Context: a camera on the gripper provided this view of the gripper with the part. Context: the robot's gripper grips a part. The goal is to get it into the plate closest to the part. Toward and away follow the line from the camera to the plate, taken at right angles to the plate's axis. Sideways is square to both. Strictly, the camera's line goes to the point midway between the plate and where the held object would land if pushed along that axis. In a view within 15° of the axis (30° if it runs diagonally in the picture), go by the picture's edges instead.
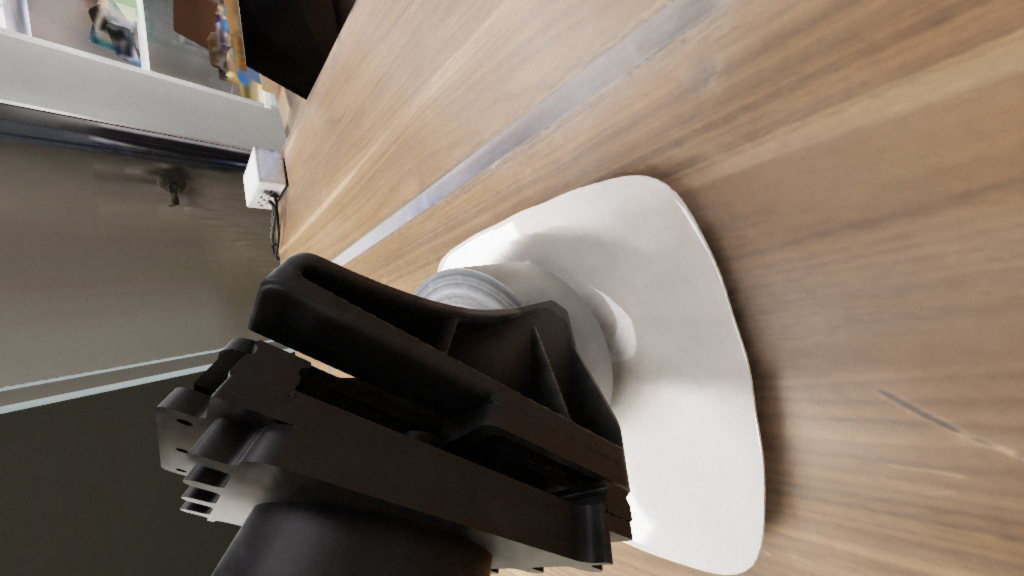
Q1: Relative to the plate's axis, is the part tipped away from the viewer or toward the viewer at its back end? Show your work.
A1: Leading end at (518, 357)
10 mm back along its center line: (509, 362)
If it were straight, that would be at (509, 361)
The difference has a component of 0.3 px toward the viewer
At about 1.03 px/mm, that's 0.3 / 1.03 = 0.3 mm
Its back end leans asin(0.3 / 10) = 2° that way, so its leading end points away from the viewer
Final answer: toward

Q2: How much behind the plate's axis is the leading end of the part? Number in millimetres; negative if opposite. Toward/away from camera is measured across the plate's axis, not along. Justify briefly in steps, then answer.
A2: Leading end at (518, 357), plate at (550, 366)
Gap along the axis ≈ 4.8 mm
Pushed straight in, it lands at (522, 356)
Its miss has a component of 21.1 px away from the viewer
Scale that way ≈ 1.08 px/mm
Offset = 21.1 / 1.08 = 19.5 mm
Final answer: 19.5
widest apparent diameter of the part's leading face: 200 px
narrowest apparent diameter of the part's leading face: 147 px
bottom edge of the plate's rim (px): (626, 532)
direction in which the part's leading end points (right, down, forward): [0.61, -0.13, 0.78]
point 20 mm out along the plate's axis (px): (532, 375)
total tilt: 4°
